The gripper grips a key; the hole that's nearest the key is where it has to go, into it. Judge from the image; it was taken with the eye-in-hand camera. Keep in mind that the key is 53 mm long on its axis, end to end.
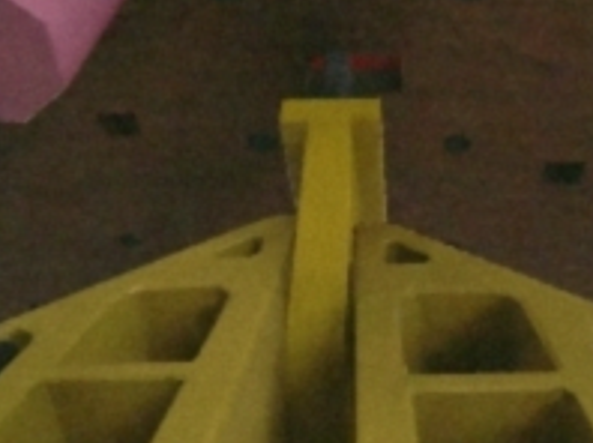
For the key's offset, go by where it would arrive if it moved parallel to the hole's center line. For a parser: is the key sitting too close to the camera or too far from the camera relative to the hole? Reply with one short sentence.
It is too close to the camera.
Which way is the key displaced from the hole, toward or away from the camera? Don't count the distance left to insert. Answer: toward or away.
toward
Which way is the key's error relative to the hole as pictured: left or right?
Left
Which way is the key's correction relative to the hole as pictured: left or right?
Right
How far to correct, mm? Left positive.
-2.2 mm
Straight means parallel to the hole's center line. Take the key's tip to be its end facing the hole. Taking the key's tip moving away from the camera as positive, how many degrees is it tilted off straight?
2°
